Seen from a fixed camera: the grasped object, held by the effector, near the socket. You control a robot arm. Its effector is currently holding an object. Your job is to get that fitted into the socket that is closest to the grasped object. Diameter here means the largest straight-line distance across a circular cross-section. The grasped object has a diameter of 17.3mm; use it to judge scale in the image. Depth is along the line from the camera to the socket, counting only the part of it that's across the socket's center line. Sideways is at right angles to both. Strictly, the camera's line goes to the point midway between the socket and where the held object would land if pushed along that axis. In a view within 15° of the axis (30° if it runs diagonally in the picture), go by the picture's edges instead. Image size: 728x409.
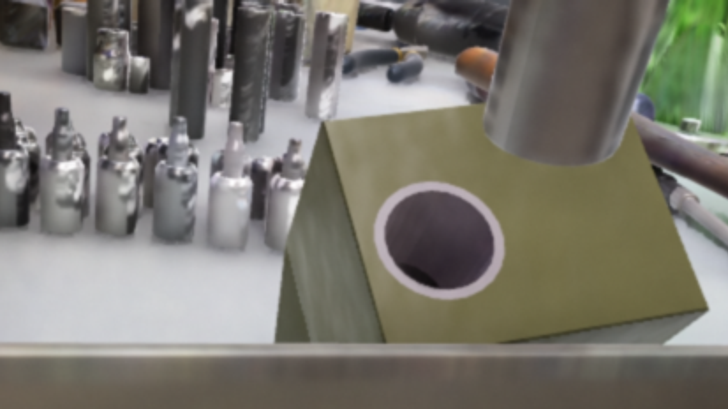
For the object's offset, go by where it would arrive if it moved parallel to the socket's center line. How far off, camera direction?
5.9 mm too close to the camera.
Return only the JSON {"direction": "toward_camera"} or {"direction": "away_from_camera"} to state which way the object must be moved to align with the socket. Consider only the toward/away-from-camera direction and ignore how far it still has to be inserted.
{"direction": "away_from_camera"}
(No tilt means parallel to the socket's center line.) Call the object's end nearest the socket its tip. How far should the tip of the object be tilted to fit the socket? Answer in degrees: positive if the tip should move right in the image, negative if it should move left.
-17°
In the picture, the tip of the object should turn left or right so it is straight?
left
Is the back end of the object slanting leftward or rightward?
It slants leftward.
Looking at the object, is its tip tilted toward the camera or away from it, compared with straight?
toward
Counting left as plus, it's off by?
-5.2 mm
